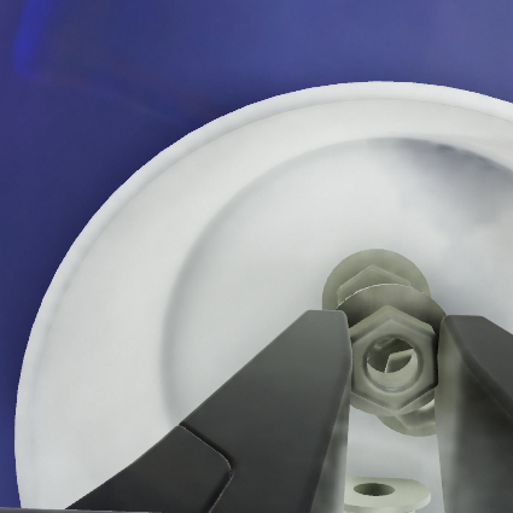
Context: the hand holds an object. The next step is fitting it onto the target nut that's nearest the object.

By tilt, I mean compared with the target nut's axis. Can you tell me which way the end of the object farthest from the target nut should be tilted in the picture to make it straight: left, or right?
Left
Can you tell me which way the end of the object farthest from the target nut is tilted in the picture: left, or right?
Right
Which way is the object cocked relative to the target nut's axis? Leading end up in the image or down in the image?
up
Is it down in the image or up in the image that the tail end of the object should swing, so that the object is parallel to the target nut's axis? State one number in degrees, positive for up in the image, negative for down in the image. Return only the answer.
6
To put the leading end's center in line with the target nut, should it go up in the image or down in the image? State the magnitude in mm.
up, 1 mm
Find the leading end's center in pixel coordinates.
(388, 348)
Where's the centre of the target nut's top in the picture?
(375, 308)
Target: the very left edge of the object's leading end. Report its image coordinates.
(320, 349)
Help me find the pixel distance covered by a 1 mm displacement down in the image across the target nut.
8.1
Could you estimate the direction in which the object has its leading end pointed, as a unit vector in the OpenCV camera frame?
[0.00, -0.15, 0.99]
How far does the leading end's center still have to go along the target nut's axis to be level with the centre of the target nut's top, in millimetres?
Can't tell exactly when looking along the axis: probably 14 to 29 mm. A look from the side would settle it.
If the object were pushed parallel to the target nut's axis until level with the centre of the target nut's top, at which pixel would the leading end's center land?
(391, 318)
